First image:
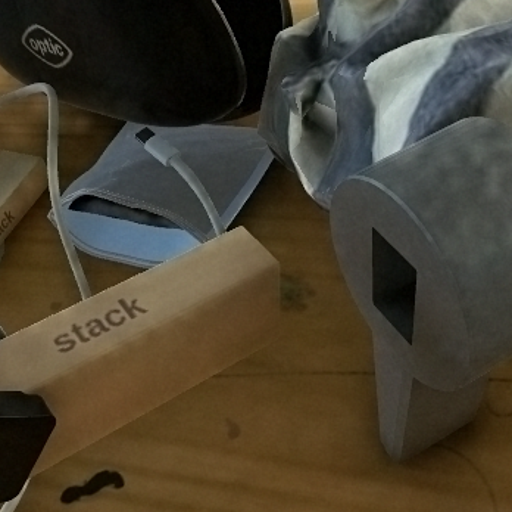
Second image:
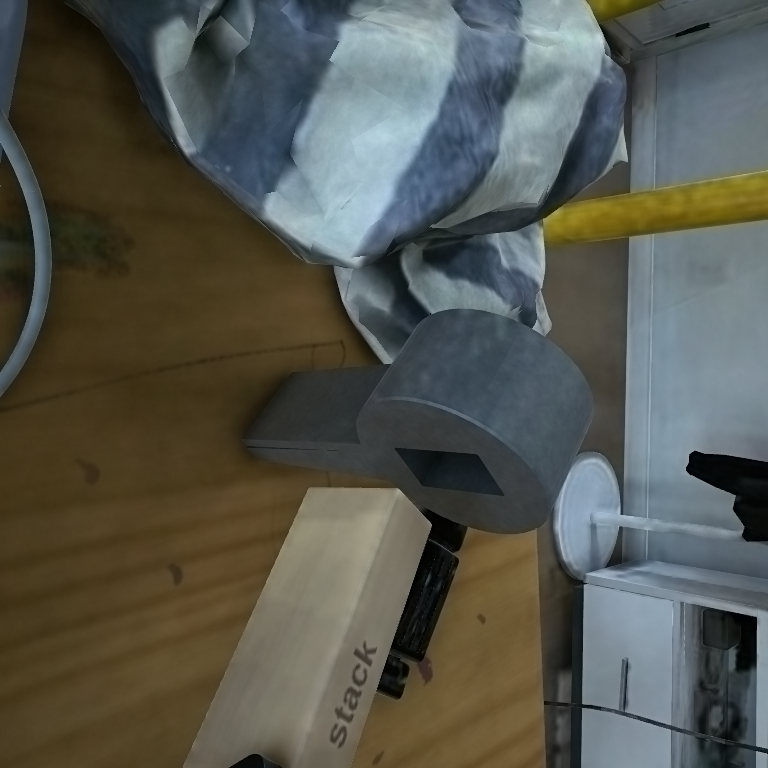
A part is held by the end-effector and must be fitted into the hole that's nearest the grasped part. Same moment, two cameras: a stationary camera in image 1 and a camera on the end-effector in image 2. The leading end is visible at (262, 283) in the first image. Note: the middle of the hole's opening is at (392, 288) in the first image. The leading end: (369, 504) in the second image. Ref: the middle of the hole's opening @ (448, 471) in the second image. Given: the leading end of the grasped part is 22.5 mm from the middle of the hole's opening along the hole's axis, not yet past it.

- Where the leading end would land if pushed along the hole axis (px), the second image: (418, 423)
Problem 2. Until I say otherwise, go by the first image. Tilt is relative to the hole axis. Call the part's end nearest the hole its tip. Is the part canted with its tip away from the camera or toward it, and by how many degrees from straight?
Tip away from the camera, 9°
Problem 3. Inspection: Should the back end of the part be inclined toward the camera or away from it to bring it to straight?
The back end should be inclined 9° away from the camera.
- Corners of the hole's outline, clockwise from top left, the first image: (371, 225), (417, 270), (411, 346), (372, 303)
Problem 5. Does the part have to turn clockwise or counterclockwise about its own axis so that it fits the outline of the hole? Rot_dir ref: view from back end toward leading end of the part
Counterclockwise
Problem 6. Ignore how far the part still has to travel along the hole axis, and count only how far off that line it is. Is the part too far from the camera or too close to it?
Too far from the camera, by 9.3 mm.
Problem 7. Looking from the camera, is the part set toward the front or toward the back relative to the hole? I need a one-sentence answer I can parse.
It is set toward the back.
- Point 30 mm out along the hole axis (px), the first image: (272, 355)
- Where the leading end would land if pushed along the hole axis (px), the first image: (348, 238)
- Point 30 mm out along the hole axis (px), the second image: (388, 579)
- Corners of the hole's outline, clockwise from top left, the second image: (393, 447), (477, 454), (505, 496), (422, 486)
